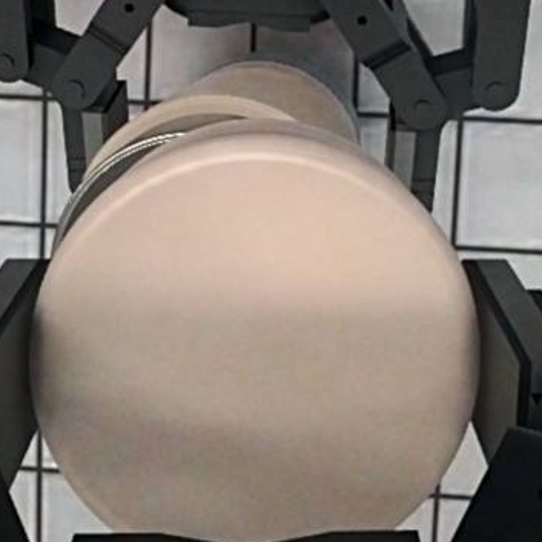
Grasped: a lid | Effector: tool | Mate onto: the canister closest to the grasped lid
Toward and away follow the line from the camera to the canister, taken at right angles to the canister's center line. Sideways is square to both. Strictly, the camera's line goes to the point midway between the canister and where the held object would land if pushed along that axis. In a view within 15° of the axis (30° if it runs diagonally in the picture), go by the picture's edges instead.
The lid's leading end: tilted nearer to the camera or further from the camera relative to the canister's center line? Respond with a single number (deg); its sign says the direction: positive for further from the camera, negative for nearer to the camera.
5
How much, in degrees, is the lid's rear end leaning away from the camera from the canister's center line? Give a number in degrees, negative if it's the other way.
-5
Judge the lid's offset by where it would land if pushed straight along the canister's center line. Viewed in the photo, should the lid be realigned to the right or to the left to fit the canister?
Left
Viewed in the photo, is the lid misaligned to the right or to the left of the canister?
Right
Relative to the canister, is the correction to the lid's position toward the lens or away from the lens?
Away from the lens
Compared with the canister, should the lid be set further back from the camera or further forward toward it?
Further back
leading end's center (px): x=259, y=304
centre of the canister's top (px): x=196, y=278
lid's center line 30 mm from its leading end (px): x=256, y=363
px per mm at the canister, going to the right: 5.3
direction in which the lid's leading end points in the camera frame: [-0.04, -0.05, 1.00]
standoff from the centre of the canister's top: 15.4 mm
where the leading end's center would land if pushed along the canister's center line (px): x=267, y=277
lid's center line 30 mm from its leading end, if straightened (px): x=238, y=376
